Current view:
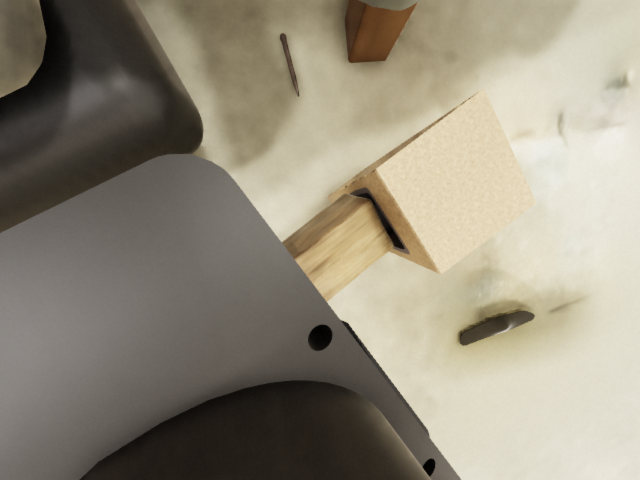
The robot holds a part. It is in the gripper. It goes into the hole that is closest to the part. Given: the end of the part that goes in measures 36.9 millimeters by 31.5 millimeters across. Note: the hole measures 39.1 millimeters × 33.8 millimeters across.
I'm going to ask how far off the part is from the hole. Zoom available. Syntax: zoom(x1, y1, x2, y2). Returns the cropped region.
zoom(270, 120, 420, 270)
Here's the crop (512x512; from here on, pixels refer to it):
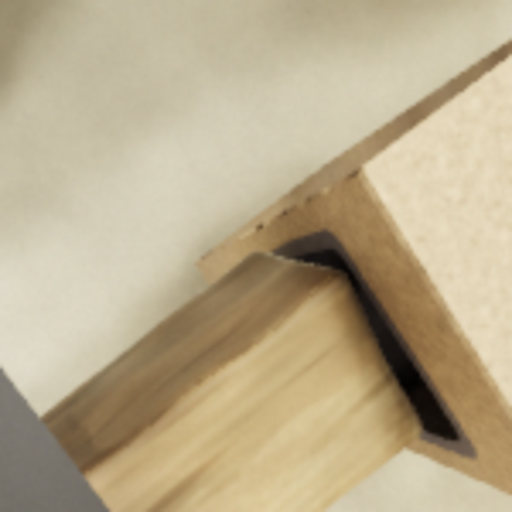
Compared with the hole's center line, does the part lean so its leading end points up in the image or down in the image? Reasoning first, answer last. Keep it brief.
Leading end at (340, 334)
30 mm back along its center line: (210, 438)
If it were straight, that would be at (207, 434)
The difference has a component of 5.7 px down in the image
At about 5.59 px/mm, that's 5.7 / 5.59 = 1.0 mm
Its tail end leans asin(1.0 / 30) = 2° that way, so its leading end points up in the image
Final answer: up
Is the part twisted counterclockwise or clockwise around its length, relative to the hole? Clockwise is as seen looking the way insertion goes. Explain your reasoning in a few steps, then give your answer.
Across its leading end, its midline runs from (297, 253) to (378, 404)
Matched to the hole, that would run from (283, 253) to (394, 411)
So it's rolled about 18° clockwise
Final answer: clockwise
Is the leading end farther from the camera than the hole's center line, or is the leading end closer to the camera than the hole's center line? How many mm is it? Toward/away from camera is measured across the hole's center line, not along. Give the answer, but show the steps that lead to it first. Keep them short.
Leading end at (340, 334), hole at (361, 344)
Gap along the axis ≈ 2.2 mm
Pushed straight in, it lands at (350, 327)
Its miss has a component of 2.0 px closer to the camera
Scale that way ≈ 1.64 px/mm
Offset = 2.0 / 1.64 = 1.2 mm
Final answer: 1.2 mm closer
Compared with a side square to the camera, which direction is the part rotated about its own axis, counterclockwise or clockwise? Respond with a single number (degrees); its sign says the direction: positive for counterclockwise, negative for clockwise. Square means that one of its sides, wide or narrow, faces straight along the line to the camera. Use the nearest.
-32
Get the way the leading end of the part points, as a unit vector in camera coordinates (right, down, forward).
[0.78, -0.62, 0.05]
